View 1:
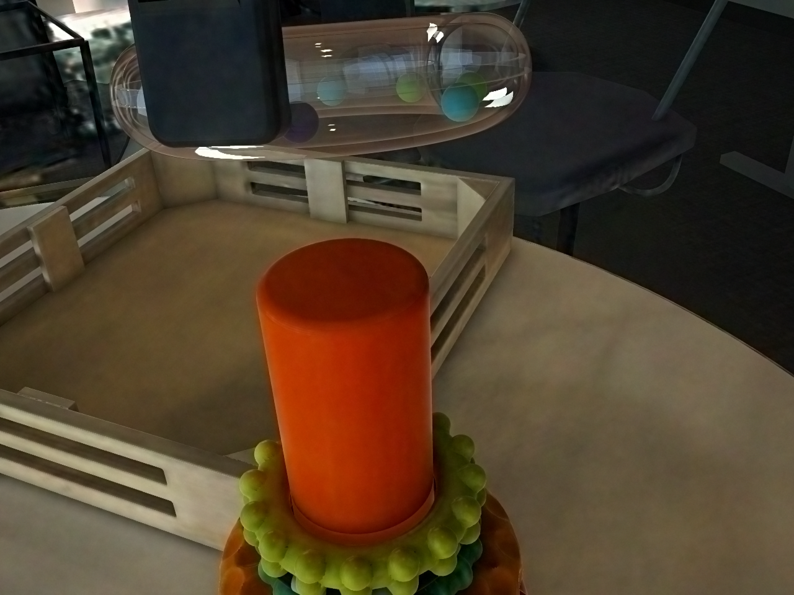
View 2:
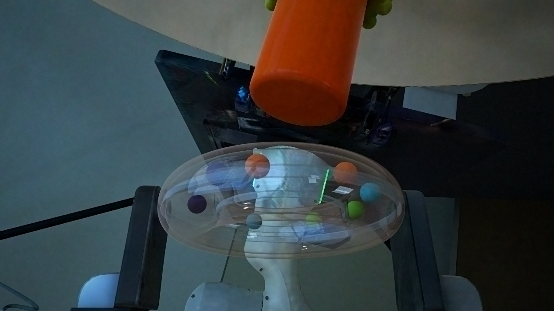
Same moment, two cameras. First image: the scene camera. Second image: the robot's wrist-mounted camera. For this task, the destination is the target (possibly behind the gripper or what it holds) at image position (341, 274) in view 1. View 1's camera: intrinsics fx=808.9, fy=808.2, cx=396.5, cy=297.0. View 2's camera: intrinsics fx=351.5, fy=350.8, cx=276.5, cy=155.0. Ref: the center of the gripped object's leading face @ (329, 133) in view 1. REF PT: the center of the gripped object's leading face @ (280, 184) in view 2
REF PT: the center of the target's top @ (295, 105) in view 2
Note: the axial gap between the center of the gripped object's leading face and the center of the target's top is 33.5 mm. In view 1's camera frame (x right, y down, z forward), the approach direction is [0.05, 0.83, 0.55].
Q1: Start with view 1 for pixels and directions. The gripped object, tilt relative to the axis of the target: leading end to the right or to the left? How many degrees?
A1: 0°
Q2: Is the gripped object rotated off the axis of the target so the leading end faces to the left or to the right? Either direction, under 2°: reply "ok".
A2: ok
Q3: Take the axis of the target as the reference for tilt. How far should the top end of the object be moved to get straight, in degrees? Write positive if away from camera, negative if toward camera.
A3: -15°
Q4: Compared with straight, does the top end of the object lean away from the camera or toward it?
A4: away
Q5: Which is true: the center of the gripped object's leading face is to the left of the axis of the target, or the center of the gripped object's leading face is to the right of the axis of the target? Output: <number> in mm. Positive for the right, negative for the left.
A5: 0
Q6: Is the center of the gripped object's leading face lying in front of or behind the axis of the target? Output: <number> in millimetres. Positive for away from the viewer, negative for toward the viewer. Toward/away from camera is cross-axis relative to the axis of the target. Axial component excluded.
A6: 2
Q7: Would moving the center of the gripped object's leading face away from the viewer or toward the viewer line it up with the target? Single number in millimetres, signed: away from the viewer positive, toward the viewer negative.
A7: -2
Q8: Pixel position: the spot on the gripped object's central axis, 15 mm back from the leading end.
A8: (322, 58)
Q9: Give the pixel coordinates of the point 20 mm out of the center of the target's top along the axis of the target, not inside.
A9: (334, 196)
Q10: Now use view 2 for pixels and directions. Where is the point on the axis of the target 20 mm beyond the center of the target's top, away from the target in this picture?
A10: (283, 150)
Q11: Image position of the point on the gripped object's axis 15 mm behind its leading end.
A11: (280, 224)
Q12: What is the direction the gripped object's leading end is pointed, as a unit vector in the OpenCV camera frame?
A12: [0.00, -0.90, 0.43]
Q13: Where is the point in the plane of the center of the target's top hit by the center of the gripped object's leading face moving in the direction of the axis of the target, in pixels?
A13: (300, 106)
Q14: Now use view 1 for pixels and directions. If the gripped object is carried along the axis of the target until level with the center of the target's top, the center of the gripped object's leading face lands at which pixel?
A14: (342, 269)
